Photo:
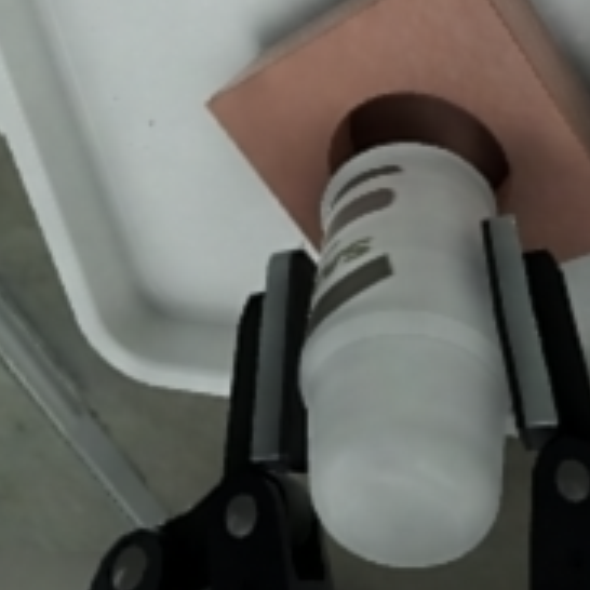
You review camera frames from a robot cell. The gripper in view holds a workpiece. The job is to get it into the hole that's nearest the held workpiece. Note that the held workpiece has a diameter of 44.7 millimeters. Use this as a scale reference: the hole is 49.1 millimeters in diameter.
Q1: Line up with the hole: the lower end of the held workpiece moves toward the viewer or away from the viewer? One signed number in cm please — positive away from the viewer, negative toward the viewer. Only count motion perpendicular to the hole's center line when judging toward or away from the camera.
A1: -0.7
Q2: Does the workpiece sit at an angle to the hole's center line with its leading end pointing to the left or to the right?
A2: left
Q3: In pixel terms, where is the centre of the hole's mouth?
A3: (416, 175)
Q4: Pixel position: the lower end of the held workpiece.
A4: (408, 213)
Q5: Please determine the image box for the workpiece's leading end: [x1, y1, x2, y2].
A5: [324, 140, 494, 278]
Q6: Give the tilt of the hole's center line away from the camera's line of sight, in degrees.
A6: 36.6
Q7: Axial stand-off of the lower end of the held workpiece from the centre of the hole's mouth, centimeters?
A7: 0.7 cm
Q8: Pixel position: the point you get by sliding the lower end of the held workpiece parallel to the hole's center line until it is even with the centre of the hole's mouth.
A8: (413, 197)
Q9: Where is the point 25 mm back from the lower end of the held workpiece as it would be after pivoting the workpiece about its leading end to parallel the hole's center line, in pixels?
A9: (383, 283)
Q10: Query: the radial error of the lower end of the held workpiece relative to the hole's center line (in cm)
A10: 0.7
